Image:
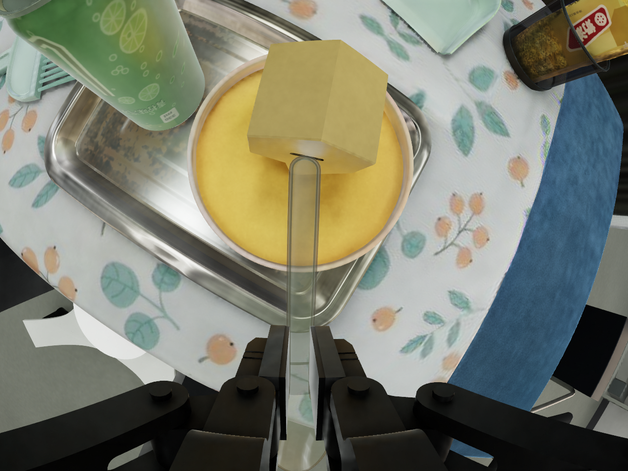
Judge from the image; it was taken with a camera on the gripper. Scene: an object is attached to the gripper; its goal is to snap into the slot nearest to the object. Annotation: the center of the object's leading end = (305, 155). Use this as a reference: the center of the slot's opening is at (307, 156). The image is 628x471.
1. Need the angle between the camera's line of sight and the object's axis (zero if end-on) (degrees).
76°
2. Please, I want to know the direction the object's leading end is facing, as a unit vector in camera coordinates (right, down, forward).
[0.03, -1.00, -0.03]
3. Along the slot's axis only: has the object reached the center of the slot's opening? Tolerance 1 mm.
yes
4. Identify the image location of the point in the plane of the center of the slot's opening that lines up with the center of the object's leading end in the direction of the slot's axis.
(305, 155)
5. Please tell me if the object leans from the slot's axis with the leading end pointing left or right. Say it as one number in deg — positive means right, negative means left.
-8
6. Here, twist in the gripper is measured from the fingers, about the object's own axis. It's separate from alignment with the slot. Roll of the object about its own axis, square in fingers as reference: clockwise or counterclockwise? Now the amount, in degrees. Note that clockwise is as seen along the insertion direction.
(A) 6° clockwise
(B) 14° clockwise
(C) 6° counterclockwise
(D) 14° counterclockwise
A
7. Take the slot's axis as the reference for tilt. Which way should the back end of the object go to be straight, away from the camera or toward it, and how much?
Away from the camera, 2 degrees.
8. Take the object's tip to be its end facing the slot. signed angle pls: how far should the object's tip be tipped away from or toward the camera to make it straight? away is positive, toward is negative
-2°
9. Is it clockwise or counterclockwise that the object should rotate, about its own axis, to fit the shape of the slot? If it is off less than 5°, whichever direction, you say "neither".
neither
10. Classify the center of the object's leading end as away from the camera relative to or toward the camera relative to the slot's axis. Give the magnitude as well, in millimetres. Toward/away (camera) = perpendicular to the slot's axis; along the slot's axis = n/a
toward, 3 mm
